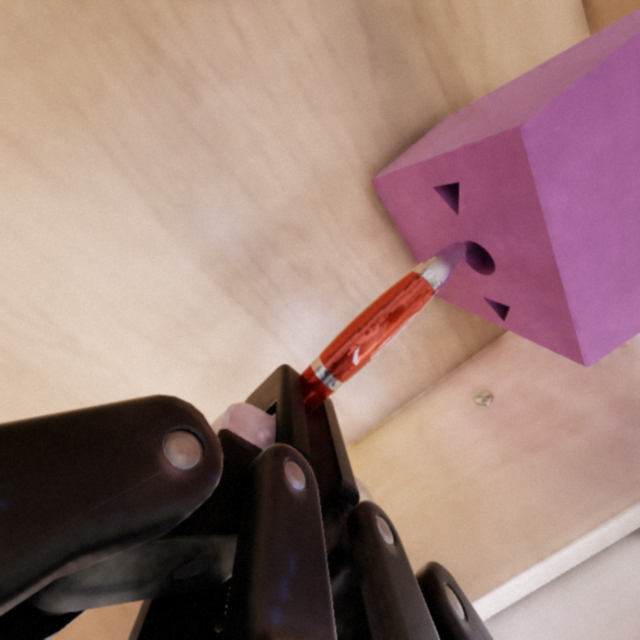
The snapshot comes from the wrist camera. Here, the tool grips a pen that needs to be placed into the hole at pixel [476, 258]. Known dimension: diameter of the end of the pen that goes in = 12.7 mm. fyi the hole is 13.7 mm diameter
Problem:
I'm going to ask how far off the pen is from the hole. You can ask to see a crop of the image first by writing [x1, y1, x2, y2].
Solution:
[270, 110, 500, 340]
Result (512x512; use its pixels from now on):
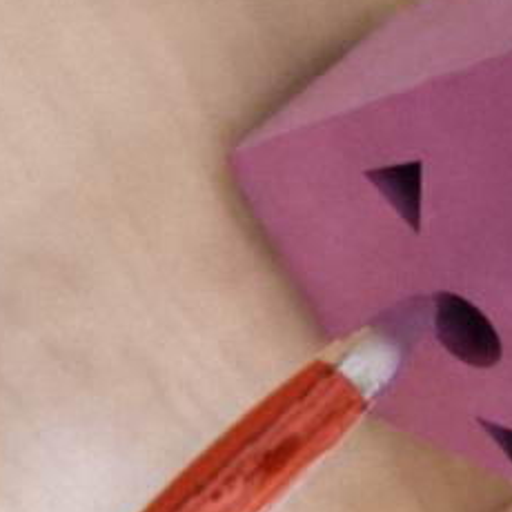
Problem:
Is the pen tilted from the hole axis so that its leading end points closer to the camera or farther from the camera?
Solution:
Closer
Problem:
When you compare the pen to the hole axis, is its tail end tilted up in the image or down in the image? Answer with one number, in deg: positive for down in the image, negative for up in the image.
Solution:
6
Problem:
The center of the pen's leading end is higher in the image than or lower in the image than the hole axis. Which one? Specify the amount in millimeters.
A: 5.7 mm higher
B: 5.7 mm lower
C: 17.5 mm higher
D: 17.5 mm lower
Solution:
A
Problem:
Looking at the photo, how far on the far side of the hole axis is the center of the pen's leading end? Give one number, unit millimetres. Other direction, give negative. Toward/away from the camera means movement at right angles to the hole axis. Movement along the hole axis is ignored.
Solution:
-8.5
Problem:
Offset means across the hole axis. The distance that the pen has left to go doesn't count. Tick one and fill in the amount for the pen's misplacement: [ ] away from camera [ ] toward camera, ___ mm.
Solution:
Toward camera, 8.5 mm
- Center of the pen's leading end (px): (426,302)
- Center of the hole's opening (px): (460,330)
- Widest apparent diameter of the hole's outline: 97 px
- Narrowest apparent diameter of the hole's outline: 50 px
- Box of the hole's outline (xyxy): [423, 291, 501, 367]
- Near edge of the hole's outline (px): (483,314)
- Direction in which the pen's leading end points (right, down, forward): [0.71, -0.70, -0.12]
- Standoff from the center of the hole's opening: 5.0 mm
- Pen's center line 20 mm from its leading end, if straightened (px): (303,398)
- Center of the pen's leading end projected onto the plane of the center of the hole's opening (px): (459,277)
